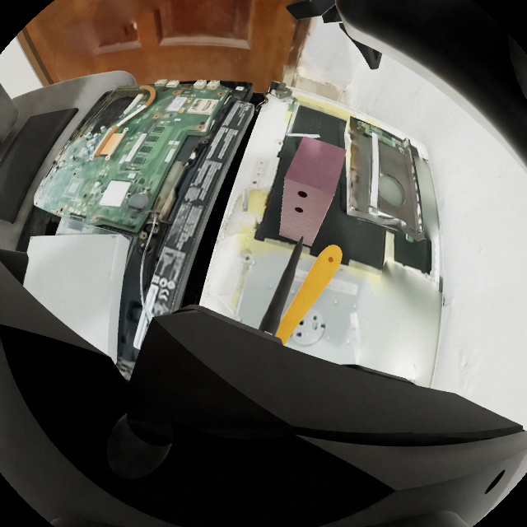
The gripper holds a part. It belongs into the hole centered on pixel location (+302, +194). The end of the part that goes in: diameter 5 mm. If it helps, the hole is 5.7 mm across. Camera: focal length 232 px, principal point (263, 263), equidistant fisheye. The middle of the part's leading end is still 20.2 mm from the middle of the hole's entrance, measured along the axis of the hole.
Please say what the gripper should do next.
Tilt the part's back end 4.3 deg to the far side, pivoting on its leading end. Move the part 8.3 mm left and 10.1 mm to the near side. Then guide it straight in.
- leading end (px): (302, 236)
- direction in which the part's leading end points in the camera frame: [0.36, -0.87, 0.34]
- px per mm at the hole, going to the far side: 1.0
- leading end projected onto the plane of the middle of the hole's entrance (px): (312, 208)
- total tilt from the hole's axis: 4.3 deg
